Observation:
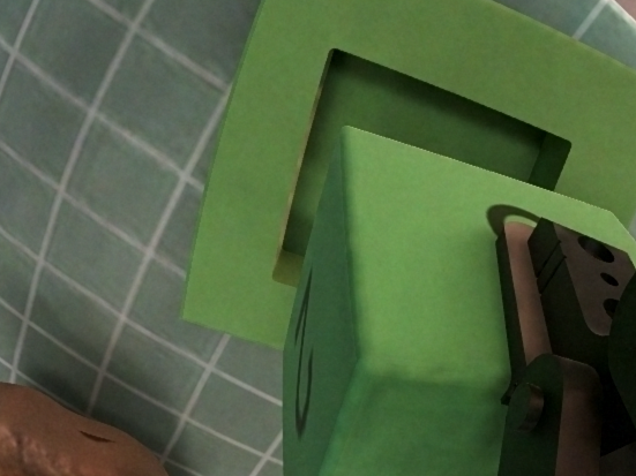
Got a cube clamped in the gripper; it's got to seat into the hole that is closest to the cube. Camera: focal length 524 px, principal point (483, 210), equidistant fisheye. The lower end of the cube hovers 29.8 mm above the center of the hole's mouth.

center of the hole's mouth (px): (417, 210)
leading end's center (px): (441, 283)
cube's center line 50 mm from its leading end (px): (495, 450)
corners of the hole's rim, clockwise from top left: (332, 47), (581, 144), (489, 339), (259, 276)
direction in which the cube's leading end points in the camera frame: [-0.26, -0.53, 0.81]
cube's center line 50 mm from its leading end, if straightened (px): (482, 415)
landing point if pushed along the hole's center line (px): (428, 238)
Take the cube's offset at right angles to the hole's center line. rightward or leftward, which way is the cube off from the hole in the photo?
rightward
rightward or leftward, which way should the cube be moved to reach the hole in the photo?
leftward
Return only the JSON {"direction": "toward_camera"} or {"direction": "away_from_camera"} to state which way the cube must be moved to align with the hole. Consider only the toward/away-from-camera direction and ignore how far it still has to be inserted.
{"direction": "toward_camera"}
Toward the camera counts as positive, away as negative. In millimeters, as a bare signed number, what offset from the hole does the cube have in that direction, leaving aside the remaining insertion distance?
-9.6
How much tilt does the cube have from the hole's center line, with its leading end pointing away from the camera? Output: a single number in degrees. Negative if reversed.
-13
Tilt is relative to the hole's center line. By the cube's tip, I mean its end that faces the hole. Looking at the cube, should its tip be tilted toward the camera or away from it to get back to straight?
away
